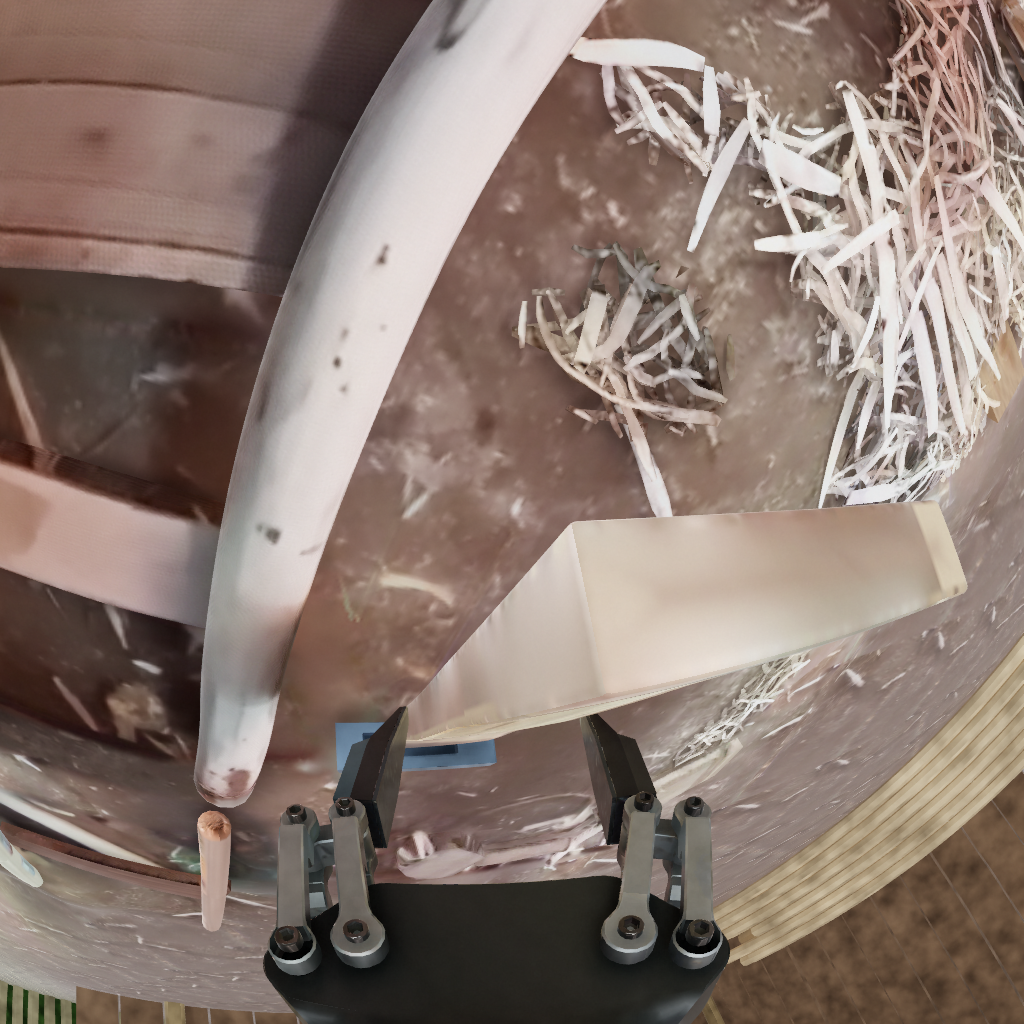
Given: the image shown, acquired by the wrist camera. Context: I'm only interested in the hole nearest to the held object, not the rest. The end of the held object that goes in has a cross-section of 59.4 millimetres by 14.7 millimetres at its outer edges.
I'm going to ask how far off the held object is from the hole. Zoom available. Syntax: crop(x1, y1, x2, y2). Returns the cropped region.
crop(300, 540, 580, 820)
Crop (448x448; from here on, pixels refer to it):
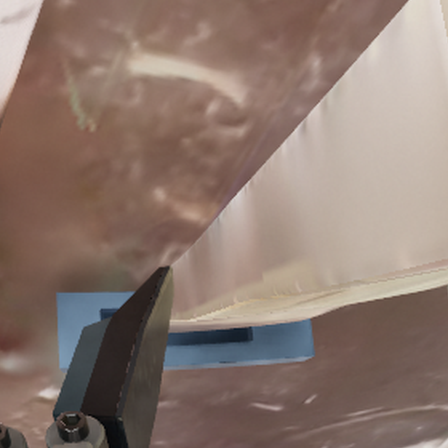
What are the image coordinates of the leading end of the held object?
(226, 311)
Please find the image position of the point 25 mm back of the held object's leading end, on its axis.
(235, 308)
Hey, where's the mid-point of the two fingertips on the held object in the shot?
(309, 271)
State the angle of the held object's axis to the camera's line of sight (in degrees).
8.0
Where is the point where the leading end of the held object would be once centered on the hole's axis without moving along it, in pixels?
(178, 322)
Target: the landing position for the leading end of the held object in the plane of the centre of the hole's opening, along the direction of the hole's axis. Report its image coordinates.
(222, 315)
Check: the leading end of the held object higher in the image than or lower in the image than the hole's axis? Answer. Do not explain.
higher
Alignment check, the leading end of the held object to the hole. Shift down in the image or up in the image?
down
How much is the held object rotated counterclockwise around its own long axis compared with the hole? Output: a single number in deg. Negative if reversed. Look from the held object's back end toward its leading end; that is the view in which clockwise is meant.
1.7
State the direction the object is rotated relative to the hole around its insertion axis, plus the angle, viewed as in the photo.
counterclockwise, 1.7°
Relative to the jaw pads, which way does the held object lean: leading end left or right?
left
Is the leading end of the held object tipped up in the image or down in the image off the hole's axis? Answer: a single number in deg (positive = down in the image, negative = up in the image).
-5.7
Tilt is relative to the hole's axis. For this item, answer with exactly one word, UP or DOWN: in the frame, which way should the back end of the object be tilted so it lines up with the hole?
UP
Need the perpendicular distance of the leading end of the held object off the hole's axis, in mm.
19.4
